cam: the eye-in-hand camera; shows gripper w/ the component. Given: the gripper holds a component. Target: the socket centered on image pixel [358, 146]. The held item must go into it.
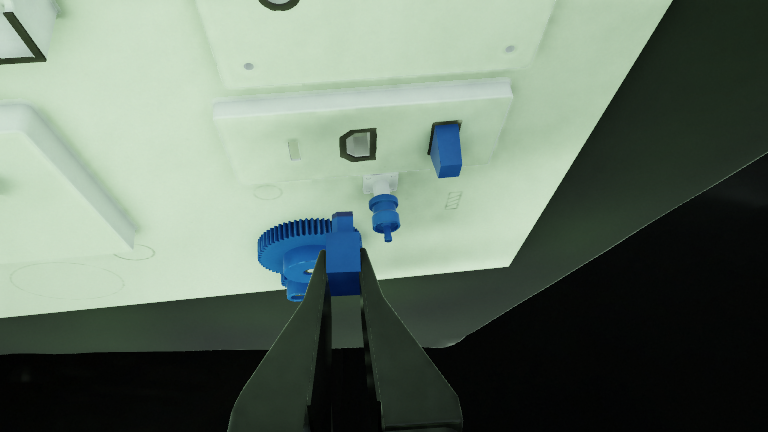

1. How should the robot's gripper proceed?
Tilt the component's back end 3° to the right and 4° away from the viewer, pivoting on its leading end. Move the component 9.7 mm to the right and 0.7 mm away from the viewer. Then push it straight in.

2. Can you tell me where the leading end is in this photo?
(342, 222)

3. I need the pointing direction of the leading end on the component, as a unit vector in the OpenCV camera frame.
[-0.06, -0.85, 0.52]

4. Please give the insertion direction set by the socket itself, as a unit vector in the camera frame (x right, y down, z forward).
[-0.12, -0.88, 0.46]

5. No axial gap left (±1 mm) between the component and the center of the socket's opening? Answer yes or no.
no

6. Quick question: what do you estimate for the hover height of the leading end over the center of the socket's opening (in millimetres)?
36.1 mm

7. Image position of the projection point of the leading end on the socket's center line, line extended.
(367, 221)

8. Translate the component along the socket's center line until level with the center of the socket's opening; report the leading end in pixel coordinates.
(335, 147)

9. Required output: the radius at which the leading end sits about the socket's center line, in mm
9.7 mm
